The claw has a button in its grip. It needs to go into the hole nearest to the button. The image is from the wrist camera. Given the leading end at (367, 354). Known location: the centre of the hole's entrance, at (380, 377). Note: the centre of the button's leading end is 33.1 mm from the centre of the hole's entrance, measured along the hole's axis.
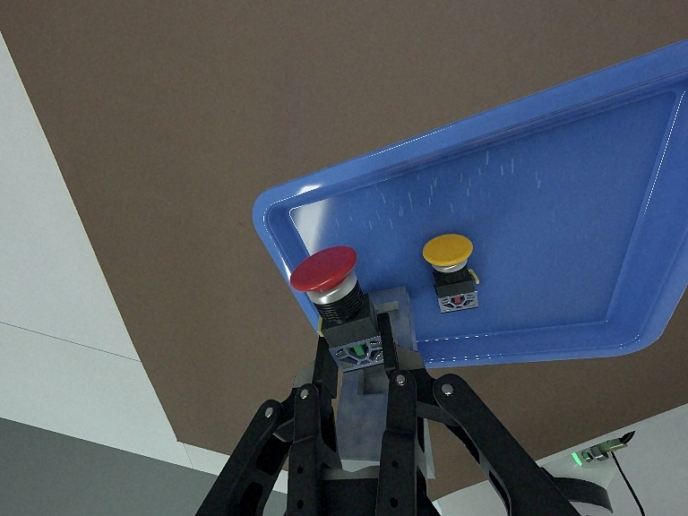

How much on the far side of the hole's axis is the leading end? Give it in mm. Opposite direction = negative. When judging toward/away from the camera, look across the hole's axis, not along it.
-3

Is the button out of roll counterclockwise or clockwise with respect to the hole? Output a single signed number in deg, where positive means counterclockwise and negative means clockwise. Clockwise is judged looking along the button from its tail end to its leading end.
8

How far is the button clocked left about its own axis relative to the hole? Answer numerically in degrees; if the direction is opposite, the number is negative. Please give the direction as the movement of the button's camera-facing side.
-8

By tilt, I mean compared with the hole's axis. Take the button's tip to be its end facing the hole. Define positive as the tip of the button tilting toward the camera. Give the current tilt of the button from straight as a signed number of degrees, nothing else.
3

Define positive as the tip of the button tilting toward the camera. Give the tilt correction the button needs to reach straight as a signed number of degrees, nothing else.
-3
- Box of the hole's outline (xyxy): [357, 360, 404, 395]
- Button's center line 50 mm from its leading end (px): (339, 299)
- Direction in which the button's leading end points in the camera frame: [0.37, 0.83, 0.42]
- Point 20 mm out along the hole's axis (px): (371, 362)
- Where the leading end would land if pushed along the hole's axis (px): (381, 380)
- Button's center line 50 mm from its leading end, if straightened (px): (339, 302)
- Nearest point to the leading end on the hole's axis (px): (366, 351)
